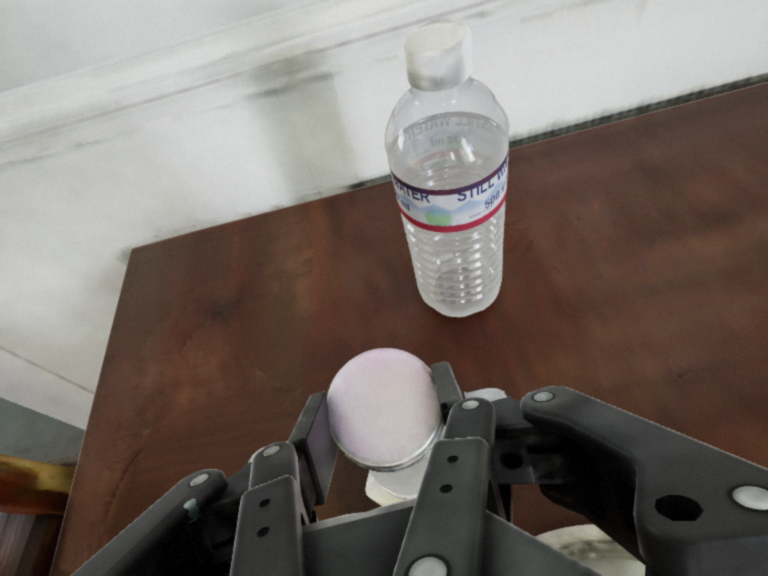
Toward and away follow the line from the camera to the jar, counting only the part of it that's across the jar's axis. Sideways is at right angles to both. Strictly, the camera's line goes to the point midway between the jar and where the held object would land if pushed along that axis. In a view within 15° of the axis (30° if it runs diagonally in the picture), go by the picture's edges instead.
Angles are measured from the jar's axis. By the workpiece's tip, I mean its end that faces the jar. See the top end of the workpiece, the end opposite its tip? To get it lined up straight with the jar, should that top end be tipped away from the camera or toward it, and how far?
Away from the camera, 7 degrees.
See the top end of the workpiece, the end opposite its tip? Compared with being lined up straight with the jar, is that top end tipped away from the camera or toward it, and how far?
Toward the camera, 7 degrees.
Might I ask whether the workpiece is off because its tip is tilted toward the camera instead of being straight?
No
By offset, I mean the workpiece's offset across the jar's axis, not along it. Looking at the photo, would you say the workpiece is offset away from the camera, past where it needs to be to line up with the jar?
Yes
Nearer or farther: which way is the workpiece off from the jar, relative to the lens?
Farther
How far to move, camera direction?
7.7 mm toward the camera.
